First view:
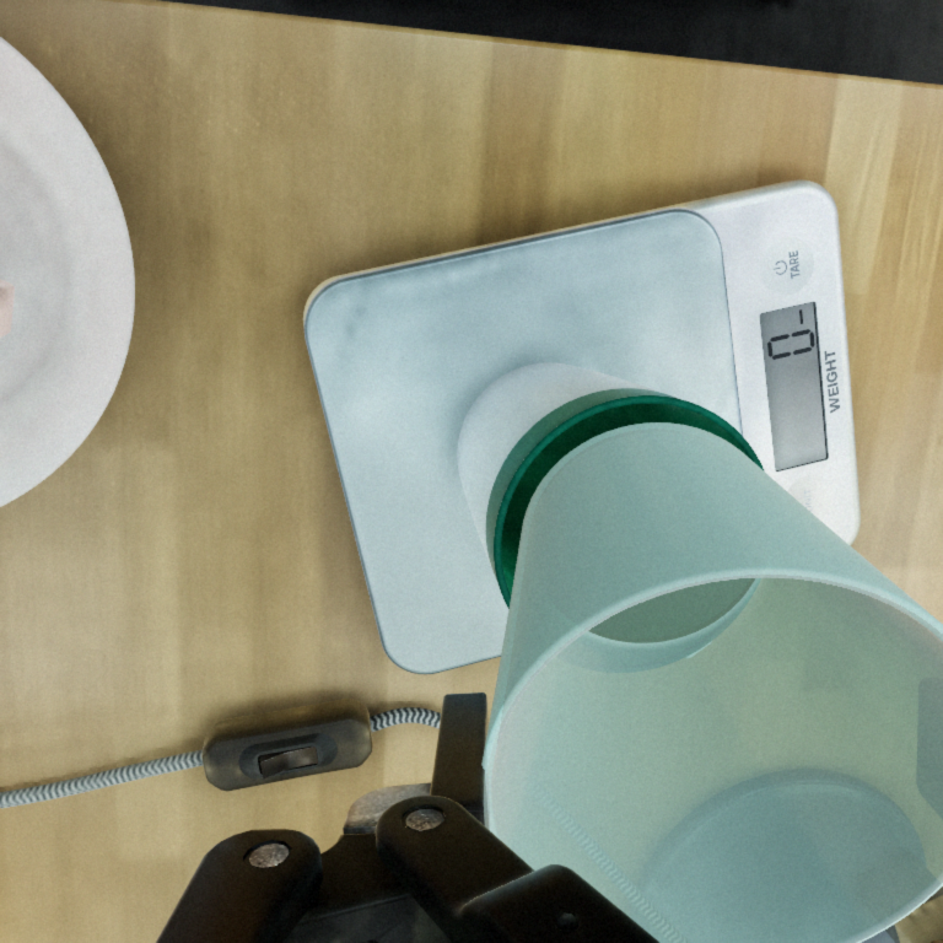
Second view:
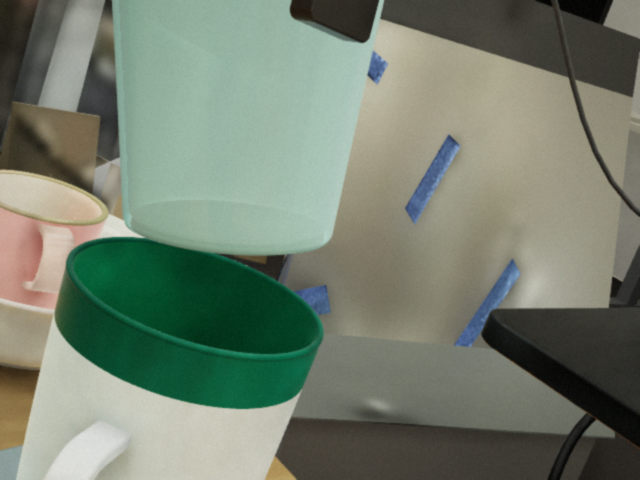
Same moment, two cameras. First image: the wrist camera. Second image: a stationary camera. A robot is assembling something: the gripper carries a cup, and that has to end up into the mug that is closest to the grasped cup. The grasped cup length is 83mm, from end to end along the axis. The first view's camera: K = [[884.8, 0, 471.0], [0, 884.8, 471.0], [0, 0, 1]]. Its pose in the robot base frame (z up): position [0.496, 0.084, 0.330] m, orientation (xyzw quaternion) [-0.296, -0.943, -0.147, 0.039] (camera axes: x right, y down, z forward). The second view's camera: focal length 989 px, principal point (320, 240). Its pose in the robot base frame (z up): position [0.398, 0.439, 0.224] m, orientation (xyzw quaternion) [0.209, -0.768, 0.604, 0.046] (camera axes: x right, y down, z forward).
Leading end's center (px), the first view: (647, 538)
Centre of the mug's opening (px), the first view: (638, 540)
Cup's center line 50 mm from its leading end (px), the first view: (691, 665)
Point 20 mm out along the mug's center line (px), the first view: (667, 569)
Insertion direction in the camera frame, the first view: [-0.16, -0.25, 0.95]
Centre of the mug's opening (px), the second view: (199, 291)
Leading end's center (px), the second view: (228, 230)
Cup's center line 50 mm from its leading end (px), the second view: (242, 51)
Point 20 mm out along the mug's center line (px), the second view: (220, 226)
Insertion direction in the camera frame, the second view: [-0.32, 0.91, 0.27]
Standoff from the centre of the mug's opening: 17.4 mm
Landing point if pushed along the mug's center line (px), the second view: (210, 285)
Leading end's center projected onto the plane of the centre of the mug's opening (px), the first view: (623, 516)
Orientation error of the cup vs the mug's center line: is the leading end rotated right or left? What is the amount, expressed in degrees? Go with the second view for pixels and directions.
Right, 13°
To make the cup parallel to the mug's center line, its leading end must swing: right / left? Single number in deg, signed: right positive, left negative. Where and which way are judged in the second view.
-13
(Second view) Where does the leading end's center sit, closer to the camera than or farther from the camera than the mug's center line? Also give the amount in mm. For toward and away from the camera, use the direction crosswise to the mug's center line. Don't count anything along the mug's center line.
Farther, 7.6 mm
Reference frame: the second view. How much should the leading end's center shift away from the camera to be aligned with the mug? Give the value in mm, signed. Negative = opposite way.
-7.6
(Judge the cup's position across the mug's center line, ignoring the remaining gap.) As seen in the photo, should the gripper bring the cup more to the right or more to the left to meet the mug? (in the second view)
It should bring it more to the left.
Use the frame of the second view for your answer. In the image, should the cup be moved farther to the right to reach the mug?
No
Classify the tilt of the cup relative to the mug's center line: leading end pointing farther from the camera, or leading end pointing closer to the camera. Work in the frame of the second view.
Closer
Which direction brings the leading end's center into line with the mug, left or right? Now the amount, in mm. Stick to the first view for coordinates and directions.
Right, 4.2 mm
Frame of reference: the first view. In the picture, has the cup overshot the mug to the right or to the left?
It has overshot to the left.
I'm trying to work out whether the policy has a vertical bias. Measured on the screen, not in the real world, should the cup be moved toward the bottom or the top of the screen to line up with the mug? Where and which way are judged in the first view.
Bottom
